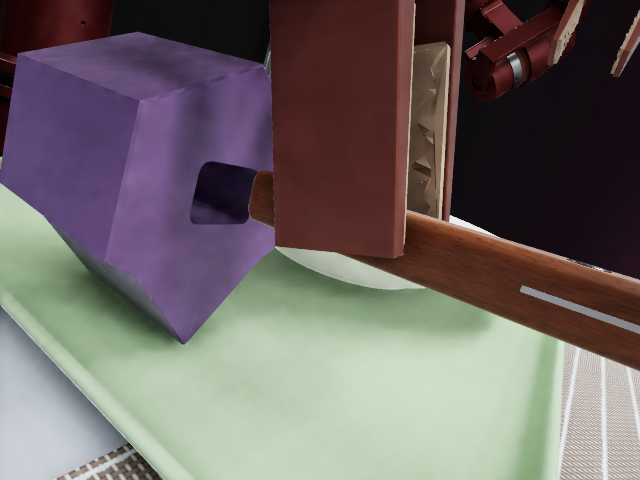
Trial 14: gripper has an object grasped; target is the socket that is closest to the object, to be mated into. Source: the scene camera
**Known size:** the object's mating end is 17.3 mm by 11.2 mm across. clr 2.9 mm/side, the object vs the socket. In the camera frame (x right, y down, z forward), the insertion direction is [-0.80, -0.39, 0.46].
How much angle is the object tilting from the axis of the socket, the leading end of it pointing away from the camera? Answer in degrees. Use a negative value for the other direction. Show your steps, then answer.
Leading end at (267, 194)
50 mm back along its center line: (489, 272)
If it were straight, that would be at (482, 292)
The difference has a component of 1.4 px towards the camera
At about 0.62 px/mm, that's 1.4 / 0.62 = 2.3 mm
Its rear end leans asin(2.3 / 50) = 3° that way, so its leading end points away from the camera
Answer: +3

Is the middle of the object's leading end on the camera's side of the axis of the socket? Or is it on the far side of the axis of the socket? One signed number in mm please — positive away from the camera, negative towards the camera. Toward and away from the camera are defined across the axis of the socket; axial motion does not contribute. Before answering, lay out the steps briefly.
Leading end at (267, 194), socket at (227, 195)
Gap along the axis ≈ 19.3 mm
Pushed straight in, it lands at (211, 168)
Its miss has a component of 25.9 px towards the camera
Scale that way ≈ 2.74 px/mm
Offset = 25.9 / 2.74 = 9.5 mm
Answer: -9.5

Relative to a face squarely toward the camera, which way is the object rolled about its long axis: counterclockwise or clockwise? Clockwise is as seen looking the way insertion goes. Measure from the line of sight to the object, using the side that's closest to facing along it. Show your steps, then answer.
Across its leading end, its midline runs from (262, 216) to (273, 171)
Square to the camera, that would run from (260, 215) to (275, 172)
So it's rolled about 8° counterclockwise
Answer: counterclockwise

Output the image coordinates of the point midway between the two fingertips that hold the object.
(367, 241)

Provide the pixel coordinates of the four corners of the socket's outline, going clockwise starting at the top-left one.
(202, 159), (262, 170), (246, 224), (185, 224)

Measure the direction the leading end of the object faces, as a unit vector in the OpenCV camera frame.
[-0.80, -0.32, 0.50]

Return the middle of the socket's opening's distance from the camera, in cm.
11.3 cm

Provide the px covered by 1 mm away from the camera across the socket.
2.5

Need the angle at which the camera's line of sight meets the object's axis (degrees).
51

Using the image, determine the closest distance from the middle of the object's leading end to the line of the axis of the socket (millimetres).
10.5
